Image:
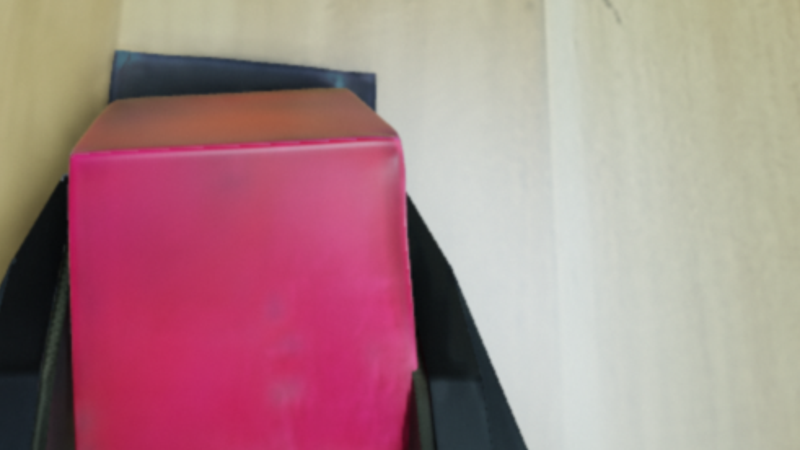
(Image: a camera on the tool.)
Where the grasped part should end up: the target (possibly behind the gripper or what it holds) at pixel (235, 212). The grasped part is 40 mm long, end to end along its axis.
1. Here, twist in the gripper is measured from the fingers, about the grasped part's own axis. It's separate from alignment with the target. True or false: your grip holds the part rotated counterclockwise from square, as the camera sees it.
True
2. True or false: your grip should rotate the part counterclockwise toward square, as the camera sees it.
False
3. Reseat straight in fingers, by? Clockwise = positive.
+6°
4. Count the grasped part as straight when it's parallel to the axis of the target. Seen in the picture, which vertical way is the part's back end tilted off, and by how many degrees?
Down, 14°
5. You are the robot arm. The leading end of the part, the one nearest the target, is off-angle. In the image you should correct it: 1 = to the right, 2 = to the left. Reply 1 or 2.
1
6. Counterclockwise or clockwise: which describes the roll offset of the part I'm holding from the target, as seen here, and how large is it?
Counterclockwise, 6°.
